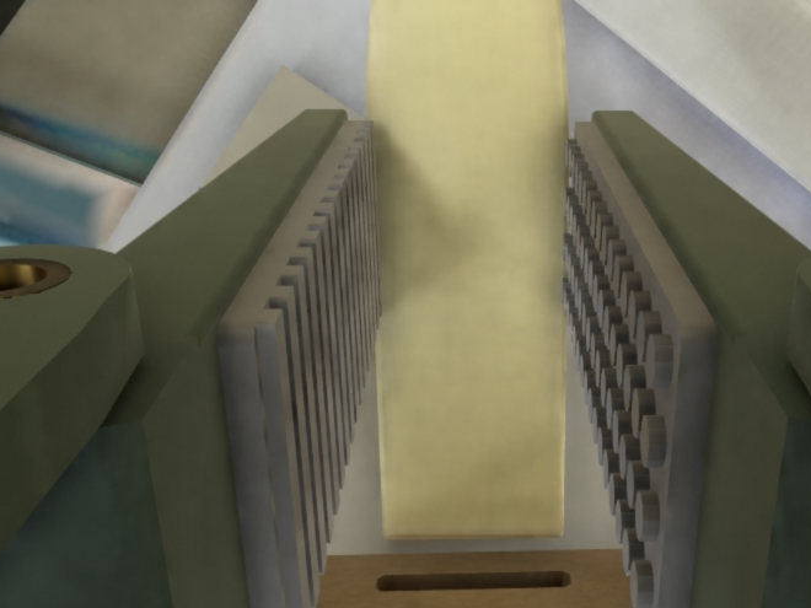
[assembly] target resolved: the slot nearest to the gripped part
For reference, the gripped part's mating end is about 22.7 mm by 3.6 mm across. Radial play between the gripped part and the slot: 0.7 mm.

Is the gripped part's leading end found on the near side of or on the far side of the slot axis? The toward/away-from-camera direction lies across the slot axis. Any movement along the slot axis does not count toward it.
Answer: Far side
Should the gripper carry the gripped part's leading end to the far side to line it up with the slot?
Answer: No
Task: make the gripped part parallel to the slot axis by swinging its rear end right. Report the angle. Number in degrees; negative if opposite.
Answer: -1
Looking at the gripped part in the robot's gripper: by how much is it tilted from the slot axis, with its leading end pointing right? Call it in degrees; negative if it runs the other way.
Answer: -1
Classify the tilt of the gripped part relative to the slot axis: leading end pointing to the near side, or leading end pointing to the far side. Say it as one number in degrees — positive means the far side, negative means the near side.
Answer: -3
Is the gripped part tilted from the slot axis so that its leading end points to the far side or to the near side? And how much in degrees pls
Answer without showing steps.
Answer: Near side, 3 degrees
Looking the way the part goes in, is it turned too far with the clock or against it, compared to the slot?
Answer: Against it
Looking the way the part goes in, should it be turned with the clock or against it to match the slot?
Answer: With it
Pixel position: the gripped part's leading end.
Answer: (473, 537)
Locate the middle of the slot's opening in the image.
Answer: (473, 581)
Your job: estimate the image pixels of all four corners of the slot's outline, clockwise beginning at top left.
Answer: (378, 575), (569, 570), (572, 587), (374, 591)
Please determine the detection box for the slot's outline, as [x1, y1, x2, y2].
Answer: [374, 570, 572, 591]
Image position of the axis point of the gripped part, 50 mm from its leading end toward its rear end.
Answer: (468, 119)
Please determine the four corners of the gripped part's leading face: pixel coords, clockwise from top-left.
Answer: (384, 534), (561, 531), (563, 540), (382, 543)
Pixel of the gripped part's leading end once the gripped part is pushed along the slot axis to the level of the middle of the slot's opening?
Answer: (474, 570)
